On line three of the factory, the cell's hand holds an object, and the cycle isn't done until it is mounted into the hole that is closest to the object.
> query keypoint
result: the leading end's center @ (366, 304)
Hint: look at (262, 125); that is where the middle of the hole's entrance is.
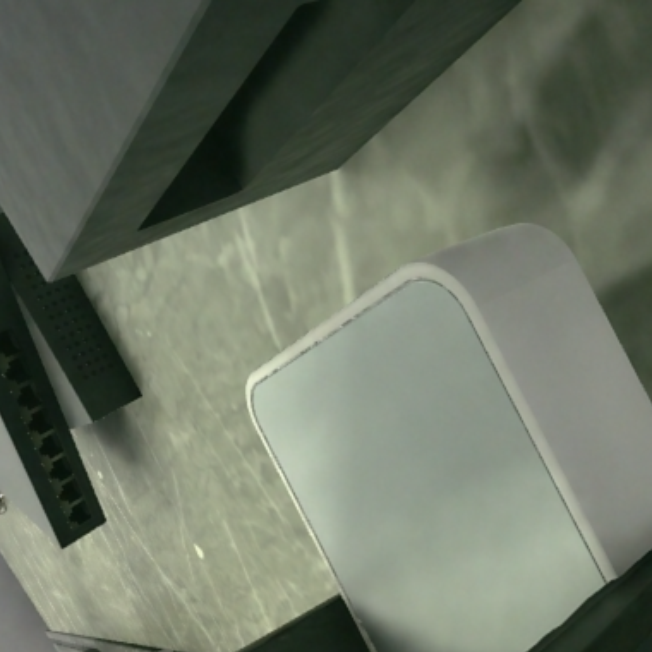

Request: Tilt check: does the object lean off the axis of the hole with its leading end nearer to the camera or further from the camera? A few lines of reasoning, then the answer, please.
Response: Leading end at (366, 304)
50 mm back along its center line: (506, 574)
If it were straight, that would be at (513, 560)
The difference has a component of 9.7 px nearer to the camera
At about 2.3 px/mm, that's 9.7 / 2.3 = 4.2 mm
Its rear end leans asin(4.2 / 50) = 5° that way, so its leading end points further from the camera
Final answer: further
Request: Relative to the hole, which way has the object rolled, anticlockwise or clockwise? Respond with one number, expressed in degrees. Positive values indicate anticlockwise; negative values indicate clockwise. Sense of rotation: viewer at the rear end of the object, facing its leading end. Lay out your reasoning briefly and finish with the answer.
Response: Across its leading end, its midline runs from (312, 327) to (414, 284)
Matched to the hole, that would run from (311, 328) to (415, 283)
So it's rolled about 1° clockwise
Final answer: -1
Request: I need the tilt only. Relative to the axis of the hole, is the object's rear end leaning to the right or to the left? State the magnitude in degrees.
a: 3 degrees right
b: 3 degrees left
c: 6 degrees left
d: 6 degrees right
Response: b
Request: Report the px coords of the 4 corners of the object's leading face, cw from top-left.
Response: (240, 379), (420, 251), (529, 208), (334, 337)
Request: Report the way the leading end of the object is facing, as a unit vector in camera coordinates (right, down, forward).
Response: [-0.46, -0.89, 0.01]
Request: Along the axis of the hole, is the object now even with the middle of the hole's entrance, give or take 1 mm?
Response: no
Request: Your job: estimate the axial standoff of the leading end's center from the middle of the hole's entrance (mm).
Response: 33.7 mm
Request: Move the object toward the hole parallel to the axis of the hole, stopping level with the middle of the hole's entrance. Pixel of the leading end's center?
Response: (262, 124)
